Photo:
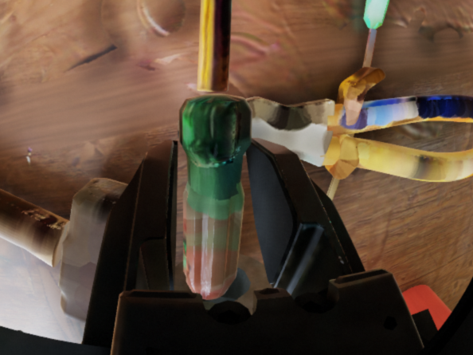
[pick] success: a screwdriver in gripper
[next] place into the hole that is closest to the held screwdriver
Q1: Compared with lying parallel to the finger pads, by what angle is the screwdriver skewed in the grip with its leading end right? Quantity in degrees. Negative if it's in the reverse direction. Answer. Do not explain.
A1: -1
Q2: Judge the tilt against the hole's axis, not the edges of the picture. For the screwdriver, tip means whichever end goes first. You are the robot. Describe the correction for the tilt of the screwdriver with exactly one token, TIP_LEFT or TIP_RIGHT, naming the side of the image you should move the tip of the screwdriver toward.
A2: TIP_RIGHT
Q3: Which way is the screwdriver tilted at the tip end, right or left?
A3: Left
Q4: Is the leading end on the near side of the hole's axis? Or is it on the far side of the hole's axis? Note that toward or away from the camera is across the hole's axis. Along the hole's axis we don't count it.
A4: near side
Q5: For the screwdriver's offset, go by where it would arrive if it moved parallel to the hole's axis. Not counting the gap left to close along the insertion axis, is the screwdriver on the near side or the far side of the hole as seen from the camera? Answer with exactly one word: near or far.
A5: near
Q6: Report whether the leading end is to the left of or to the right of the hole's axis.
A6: left
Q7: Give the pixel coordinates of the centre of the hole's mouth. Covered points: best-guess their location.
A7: [220, 282]
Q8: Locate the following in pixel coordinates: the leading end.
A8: [208, 288]
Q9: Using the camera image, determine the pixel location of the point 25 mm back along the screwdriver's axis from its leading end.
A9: [211, 244]
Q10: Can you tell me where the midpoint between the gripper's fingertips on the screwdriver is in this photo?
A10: [214, 144]
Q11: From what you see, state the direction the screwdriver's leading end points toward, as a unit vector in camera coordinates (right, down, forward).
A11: [-0.01, 0.97, 0.23]
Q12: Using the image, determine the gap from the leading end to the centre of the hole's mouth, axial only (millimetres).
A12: 0.6
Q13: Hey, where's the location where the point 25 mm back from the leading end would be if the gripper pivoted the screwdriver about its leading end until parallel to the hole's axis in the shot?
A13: [208, 243]
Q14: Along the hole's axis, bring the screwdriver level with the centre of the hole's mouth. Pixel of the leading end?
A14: [208, 290]
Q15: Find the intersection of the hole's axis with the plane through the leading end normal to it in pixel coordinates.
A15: [220, 281]
